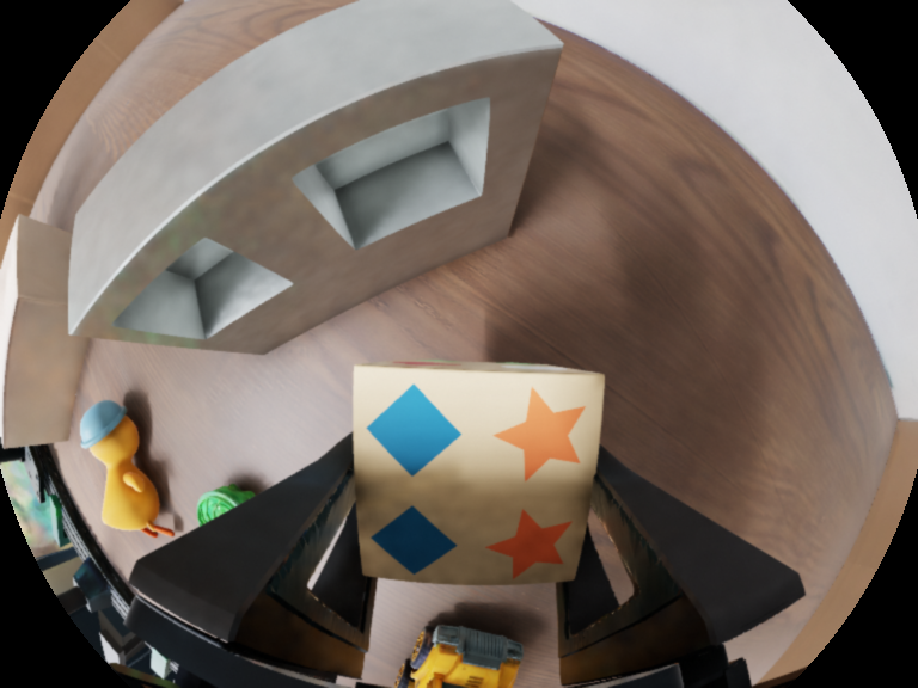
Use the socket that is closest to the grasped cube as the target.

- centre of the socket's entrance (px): [407, 184]
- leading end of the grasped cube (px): [477, 363]
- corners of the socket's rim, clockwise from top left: [288, 178], [491, 94], [483, 195], [355, 251]
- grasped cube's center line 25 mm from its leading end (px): [473, 456]
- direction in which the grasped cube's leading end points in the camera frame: [0.04, -1.00, 0.02]
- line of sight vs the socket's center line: 56 degrees
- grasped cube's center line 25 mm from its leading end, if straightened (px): [516, 449]
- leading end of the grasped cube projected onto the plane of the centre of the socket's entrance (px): [398, 193]
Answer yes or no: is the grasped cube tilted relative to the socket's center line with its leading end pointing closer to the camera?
yes
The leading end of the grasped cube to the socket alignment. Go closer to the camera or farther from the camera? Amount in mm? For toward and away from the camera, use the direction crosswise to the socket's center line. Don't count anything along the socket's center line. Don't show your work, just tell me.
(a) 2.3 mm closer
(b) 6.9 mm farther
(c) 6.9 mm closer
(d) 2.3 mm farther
a
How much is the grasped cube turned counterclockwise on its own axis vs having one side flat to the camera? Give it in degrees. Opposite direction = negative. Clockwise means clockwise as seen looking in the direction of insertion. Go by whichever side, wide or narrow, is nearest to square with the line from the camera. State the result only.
-2
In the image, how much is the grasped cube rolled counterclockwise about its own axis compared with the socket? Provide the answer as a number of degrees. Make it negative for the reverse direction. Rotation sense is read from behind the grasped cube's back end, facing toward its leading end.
+1
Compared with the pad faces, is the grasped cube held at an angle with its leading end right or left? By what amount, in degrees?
1 degree right
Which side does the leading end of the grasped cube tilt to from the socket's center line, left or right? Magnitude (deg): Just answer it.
27 degrees right
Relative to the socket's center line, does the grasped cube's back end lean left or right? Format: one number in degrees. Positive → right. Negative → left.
-27
